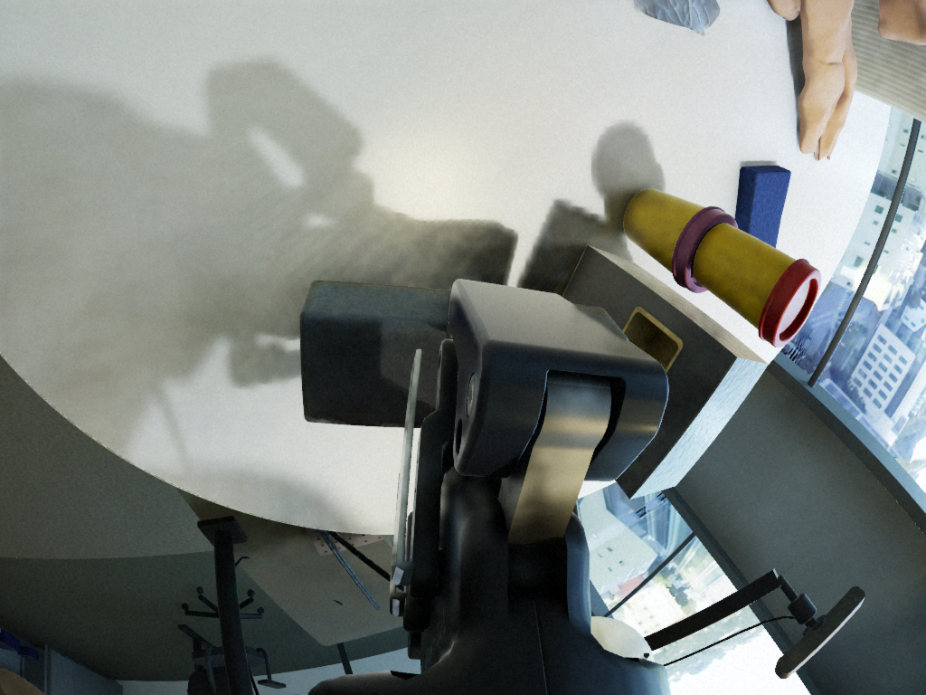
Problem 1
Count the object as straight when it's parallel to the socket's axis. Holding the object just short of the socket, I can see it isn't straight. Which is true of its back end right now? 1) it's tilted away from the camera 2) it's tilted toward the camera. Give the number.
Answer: 1
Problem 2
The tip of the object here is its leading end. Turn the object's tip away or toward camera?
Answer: away
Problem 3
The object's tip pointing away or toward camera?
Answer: toward
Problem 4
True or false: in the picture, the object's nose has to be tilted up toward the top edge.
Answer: False
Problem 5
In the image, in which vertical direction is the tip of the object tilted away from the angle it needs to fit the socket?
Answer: Up
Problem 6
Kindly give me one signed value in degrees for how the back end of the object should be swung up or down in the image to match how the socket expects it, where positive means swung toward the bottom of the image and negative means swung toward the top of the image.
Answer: -2°
